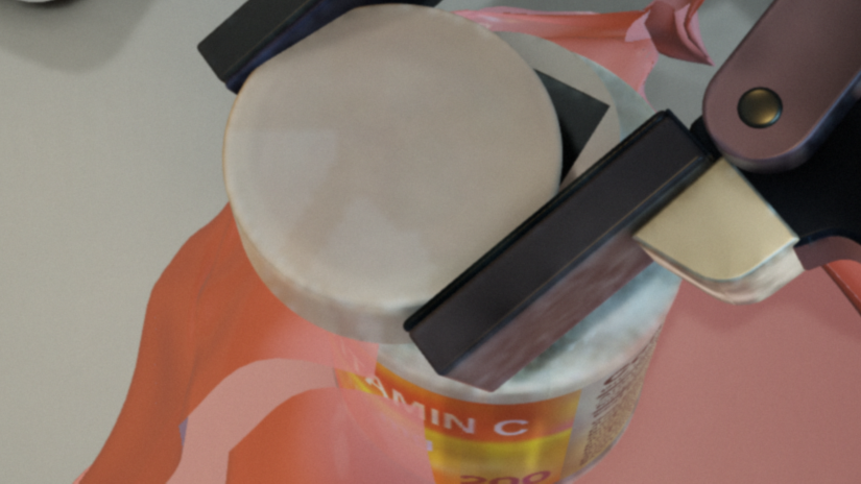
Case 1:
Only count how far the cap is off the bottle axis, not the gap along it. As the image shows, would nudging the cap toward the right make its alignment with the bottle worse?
No
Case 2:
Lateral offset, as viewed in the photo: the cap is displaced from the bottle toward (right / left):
Left
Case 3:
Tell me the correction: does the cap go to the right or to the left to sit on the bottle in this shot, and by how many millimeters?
To the right, 14 millimeters
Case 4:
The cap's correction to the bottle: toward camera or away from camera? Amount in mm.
Away from camera, 15 mm.
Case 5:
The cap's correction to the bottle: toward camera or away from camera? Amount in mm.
Away from camera, 15 mm.
